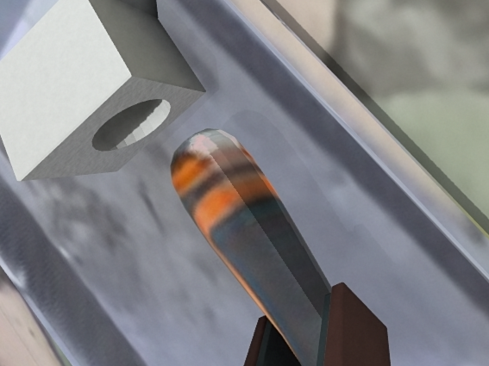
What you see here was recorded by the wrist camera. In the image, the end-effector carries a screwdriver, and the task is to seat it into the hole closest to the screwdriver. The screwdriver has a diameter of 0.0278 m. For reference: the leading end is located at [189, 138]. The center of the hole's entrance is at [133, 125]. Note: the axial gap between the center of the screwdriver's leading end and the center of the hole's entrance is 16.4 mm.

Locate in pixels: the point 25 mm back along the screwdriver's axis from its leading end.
[230, 199]
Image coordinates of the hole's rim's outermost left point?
[94, 148]
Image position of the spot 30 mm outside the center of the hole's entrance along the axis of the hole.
[172, 198]
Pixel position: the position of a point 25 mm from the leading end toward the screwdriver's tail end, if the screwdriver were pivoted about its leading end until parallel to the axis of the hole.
[227, 201]
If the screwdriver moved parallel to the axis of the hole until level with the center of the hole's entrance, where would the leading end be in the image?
[166, 101]
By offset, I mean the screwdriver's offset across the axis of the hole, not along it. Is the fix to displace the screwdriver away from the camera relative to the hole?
Yes
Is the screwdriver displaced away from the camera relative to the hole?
No
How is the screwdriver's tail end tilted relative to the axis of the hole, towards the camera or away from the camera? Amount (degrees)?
14.0° away
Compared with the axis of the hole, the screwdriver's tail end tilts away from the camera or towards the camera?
away
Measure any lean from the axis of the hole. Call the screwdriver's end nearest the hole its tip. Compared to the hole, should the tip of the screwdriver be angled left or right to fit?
Right.
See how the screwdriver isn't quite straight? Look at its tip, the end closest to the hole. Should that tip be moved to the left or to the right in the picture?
Right
